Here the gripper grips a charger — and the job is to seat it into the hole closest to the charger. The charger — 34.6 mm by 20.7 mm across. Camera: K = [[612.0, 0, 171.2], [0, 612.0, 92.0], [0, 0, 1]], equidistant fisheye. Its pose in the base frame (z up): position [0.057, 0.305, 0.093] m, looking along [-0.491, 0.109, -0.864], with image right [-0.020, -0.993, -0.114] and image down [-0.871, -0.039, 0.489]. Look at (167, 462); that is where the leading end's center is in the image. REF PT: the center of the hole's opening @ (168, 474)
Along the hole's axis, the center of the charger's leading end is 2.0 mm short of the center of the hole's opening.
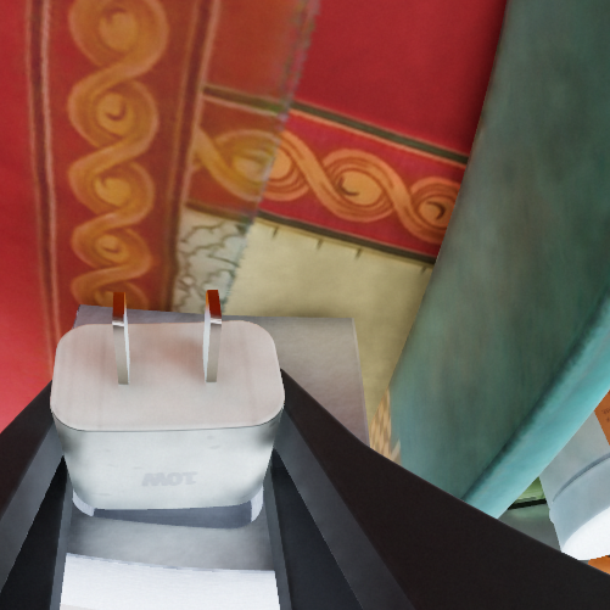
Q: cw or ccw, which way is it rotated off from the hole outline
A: ccw

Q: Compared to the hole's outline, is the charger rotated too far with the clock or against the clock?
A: against

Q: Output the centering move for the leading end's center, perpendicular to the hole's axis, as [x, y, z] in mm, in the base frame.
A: [0.0, -0.4, 1.5]

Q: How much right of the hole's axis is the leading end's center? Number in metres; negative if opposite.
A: -0.0001

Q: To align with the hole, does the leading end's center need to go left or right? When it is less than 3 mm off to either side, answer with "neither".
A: neither

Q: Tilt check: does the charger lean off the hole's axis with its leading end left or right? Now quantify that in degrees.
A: 1° left

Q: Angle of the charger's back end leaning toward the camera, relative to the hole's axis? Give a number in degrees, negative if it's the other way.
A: -1

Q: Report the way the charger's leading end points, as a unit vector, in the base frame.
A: [-1.00, 0.02, 0.03]

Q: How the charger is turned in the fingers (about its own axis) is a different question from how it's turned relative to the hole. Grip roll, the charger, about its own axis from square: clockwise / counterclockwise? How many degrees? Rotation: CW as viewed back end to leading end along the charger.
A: 1° counterclockwise

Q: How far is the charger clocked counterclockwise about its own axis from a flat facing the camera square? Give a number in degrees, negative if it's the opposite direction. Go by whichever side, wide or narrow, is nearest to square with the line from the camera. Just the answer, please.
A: 2

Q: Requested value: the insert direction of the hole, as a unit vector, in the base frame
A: [-1.00, 0.00, 0.00]

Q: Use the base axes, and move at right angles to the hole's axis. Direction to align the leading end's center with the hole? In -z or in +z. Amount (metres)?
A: 0.0015 m +z

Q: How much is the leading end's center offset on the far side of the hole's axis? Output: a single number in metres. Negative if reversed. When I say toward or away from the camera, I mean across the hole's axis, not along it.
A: 0.0016

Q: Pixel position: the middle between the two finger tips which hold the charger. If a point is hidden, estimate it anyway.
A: (166, 400)

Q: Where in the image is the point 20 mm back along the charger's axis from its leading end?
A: (166, 408)

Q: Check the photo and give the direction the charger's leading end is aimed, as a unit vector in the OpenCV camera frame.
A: [0.00, 0.88, 0.47]

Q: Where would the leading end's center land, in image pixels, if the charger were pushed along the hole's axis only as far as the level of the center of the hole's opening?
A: (167, 467)

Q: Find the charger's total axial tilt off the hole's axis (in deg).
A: 2
